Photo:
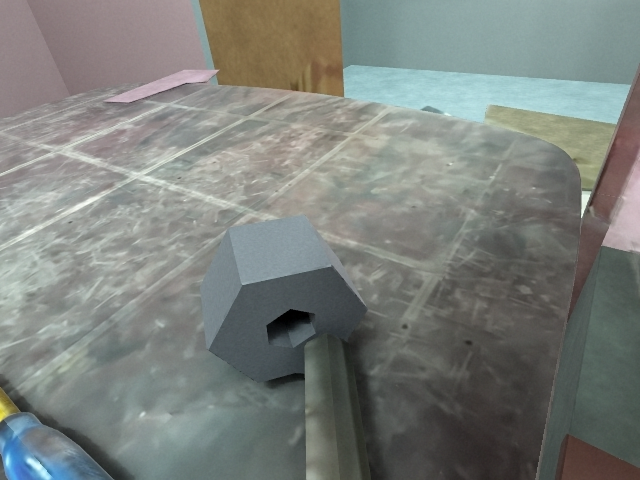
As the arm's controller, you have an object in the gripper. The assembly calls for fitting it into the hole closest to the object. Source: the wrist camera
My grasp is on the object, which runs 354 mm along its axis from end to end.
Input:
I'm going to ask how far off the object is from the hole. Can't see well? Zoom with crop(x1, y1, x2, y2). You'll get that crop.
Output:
crop(220, 280, 420, 480)
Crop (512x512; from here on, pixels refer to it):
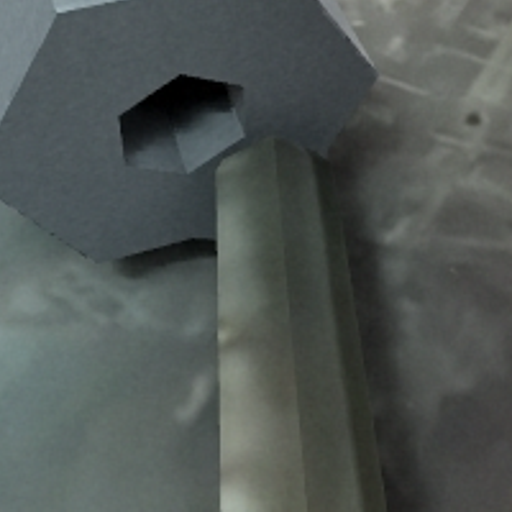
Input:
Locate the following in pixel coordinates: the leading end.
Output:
[273, 179]
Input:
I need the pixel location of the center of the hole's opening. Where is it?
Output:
[184, 126]
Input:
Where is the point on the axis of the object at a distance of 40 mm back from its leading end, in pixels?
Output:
[291, 389]
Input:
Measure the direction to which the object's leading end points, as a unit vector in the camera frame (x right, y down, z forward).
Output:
[-0.05, -0.46, 0.88]
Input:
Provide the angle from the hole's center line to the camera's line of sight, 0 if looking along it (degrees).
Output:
49.1°
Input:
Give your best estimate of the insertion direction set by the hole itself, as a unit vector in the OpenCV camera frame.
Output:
[-0.31, -0.55, 0.78]
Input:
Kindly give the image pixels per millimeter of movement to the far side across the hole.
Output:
4.1
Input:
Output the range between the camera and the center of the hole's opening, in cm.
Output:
16.8 cm
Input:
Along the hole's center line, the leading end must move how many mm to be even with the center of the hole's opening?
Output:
3 mm
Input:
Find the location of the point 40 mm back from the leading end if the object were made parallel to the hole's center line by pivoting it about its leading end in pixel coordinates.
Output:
[364, 399]
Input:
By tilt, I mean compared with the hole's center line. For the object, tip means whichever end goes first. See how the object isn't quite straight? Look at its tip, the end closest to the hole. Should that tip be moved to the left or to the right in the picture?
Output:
Left
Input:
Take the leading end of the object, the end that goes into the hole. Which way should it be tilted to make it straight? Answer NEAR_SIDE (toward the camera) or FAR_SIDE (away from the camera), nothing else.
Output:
NEAR_SIDE
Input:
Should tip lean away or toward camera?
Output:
toward
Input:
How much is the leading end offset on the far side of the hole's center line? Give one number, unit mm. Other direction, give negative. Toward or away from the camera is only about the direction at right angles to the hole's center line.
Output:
18
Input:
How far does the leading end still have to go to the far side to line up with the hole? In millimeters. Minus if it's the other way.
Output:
-18
